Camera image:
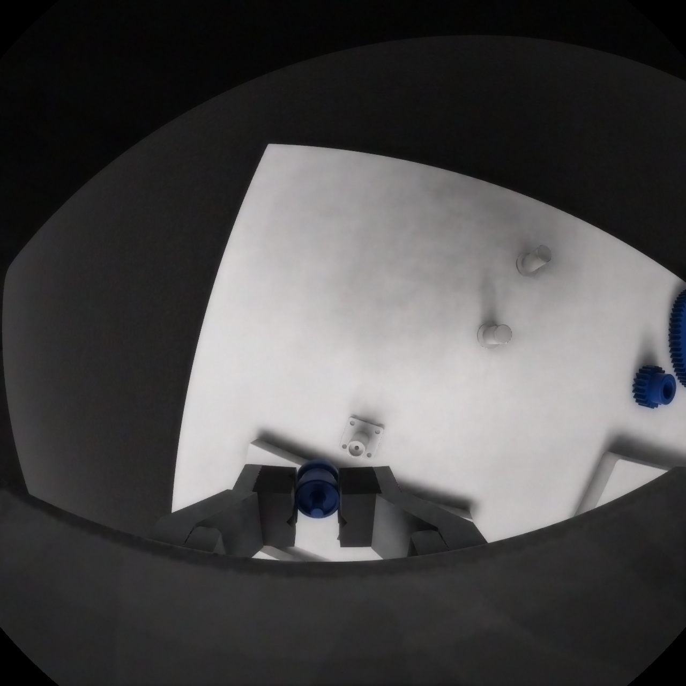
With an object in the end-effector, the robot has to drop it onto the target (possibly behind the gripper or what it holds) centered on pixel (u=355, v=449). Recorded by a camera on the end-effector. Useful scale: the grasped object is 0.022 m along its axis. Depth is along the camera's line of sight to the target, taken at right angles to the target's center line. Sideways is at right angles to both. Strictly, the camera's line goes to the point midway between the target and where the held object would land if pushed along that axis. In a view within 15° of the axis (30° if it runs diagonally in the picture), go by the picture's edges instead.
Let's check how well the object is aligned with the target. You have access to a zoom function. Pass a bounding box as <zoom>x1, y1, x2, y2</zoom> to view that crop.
<zoom>250, 370, 410, 530</zoom>
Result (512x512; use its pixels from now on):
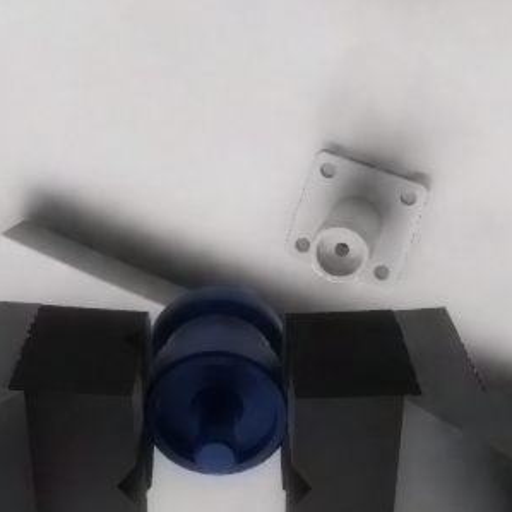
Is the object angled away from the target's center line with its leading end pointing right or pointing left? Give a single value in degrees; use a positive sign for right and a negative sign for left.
-13
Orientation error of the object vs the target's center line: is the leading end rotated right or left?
left
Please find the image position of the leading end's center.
[218, 347]
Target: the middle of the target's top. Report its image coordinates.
[339, 254]
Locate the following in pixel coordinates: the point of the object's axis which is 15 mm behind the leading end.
[216, 416]
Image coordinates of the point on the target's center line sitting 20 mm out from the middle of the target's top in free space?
[311, 310]
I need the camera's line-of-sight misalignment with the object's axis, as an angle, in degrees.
25
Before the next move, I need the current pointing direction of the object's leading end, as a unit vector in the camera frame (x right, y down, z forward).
[-0.07, 0.01, 1.00]
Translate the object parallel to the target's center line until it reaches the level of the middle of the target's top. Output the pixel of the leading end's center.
[285, 249]
